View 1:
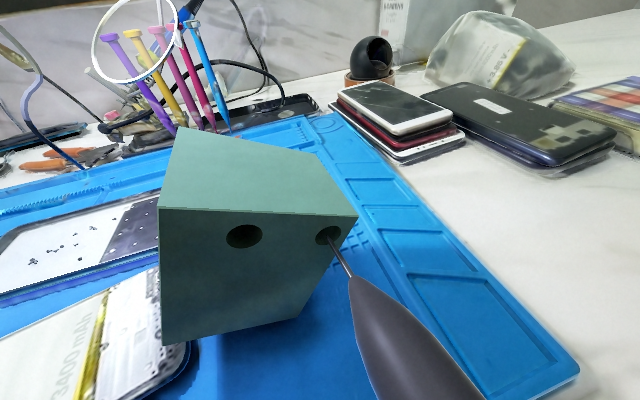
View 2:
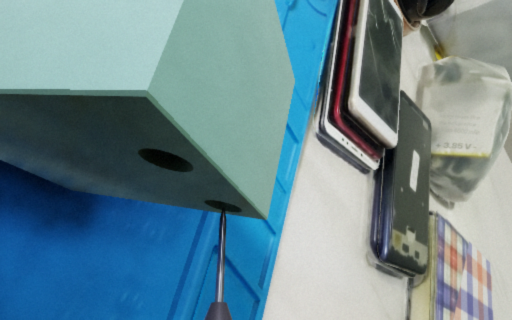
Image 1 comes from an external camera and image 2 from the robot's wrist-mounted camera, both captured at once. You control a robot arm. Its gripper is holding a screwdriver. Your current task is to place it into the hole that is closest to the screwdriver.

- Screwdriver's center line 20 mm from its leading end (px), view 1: (349,271)
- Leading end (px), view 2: (223,207)
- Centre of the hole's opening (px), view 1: (328,235)
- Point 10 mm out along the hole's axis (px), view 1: (339,257)
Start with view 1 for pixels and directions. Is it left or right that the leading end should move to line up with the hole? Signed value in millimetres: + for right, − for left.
+0.6
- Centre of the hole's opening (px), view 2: (223,206)
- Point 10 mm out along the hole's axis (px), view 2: (213,243)
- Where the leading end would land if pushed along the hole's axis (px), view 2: (224,205)
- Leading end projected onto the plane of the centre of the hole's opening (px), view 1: (325,234)
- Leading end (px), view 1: (326,235)
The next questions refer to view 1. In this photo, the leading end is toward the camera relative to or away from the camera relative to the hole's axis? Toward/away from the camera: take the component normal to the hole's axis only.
Toward
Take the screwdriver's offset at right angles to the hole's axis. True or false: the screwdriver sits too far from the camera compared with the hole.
False
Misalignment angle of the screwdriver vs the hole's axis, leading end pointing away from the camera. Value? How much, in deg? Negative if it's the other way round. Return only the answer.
+18.6
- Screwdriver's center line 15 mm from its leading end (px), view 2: (220,264)
